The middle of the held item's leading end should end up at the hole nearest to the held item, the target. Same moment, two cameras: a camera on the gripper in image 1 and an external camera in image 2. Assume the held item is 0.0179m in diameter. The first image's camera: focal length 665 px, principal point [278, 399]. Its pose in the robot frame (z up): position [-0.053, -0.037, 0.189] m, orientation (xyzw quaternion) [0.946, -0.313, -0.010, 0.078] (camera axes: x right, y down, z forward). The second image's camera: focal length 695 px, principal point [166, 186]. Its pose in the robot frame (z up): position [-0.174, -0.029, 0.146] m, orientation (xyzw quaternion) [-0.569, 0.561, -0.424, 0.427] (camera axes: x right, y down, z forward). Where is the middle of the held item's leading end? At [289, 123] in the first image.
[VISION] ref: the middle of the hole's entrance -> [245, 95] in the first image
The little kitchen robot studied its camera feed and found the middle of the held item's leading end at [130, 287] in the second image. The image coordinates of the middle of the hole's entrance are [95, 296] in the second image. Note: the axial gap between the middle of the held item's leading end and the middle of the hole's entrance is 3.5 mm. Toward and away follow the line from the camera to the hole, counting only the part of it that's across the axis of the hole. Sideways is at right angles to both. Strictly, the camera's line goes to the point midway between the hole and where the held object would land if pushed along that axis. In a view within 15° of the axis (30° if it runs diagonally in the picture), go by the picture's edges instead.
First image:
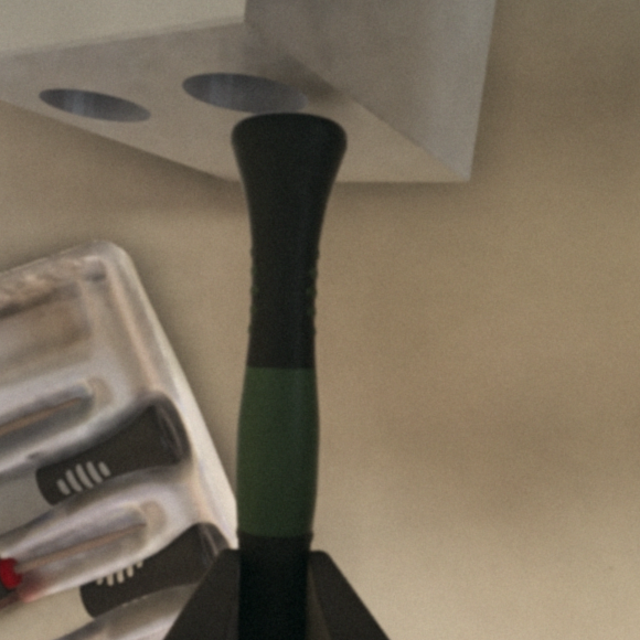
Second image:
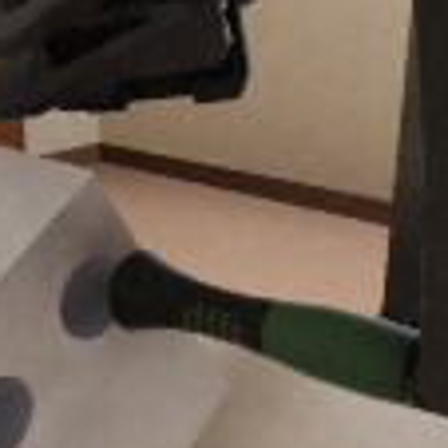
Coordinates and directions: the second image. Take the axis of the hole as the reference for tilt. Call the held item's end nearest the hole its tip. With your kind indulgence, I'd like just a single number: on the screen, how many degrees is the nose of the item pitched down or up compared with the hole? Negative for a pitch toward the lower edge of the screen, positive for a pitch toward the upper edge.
-5.1°

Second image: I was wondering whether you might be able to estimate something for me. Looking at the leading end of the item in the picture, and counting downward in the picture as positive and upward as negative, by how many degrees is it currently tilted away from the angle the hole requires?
+5.1°
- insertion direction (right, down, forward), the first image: [0.11, -0.98, -0.15]
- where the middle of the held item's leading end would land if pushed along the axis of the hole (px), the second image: [119, 283]

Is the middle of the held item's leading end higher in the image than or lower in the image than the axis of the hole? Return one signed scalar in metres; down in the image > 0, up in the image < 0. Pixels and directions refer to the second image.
-0.0048

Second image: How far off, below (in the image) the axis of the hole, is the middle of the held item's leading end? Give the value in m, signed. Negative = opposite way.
-0.0048

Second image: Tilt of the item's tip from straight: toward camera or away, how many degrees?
Toward, 1.6°

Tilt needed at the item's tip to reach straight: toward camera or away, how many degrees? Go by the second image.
Away, 1.6°

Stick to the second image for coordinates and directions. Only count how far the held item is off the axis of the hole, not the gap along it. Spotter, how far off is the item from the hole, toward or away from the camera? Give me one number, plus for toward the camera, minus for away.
-5.3 mm
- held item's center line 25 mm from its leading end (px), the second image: [223, 314]
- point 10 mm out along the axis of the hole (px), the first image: [239, 163]
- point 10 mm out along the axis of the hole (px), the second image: [127, 311]
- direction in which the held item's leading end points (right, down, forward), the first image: [0.03, -0.99, -0.10]
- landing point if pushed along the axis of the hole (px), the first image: [292, 99]

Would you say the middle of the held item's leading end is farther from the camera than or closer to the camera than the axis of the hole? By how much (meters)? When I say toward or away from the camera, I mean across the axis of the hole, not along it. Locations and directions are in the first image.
0.0010 m closer
